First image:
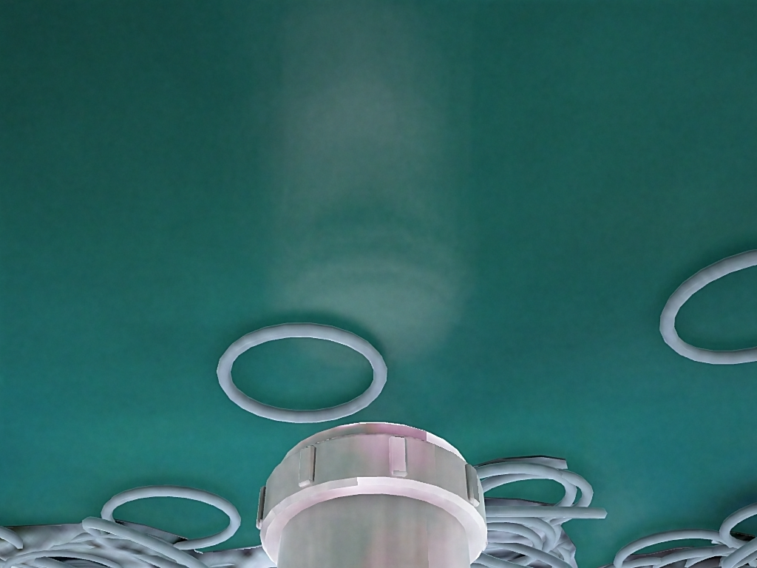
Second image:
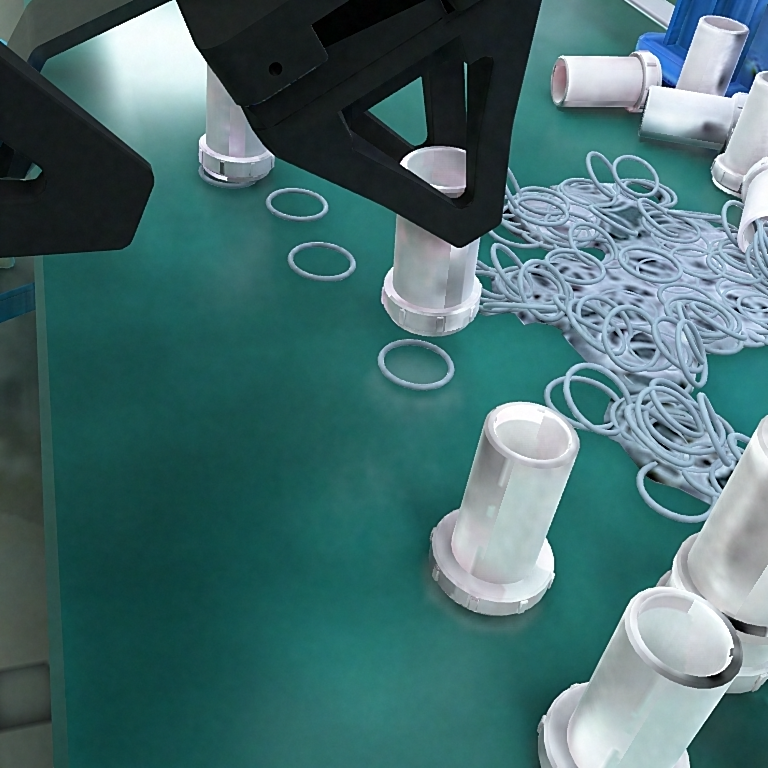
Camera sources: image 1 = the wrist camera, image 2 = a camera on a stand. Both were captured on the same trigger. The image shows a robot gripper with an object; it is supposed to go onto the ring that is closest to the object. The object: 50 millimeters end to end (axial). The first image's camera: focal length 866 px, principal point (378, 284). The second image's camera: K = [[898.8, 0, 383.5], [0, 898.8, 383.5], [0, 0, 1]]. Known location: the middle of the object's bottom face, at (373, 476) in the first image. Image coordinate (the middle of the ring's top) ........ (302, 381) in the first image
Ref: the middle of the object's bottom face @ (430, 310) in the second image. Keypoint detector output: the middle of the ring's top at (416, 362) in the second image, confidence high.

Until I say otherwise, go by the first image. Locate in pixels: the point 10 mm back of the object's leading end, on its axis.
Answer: (373, 541)

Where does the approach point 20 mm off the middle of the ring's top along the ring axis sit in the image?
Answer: (298, 512)

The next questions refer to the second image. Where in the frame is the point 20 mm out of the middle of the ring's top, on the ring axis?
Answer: (427, 309)

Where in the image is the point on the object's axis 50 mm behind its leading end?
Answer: (444, 168)

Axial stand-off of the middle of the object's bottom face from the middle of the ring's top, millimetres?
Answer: 12.0 mm

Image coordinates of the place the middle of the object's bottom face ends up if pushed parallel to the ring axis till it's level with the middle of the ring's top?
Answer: (423, 341)

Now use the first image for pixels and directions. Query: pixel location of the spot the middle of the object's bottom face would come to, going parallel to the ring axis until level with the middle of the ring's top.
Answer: (371, 402)

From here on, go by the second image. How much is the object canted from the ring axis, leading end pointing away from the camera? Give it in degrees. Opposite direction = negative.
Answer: 4.2

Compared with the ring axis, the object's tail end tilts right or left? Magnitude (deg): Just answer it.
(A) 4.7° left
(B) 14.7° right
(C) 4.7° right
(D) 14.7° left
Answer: A

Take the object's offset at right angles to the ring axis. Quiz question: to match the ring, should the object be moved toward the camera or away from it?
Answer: Toward it
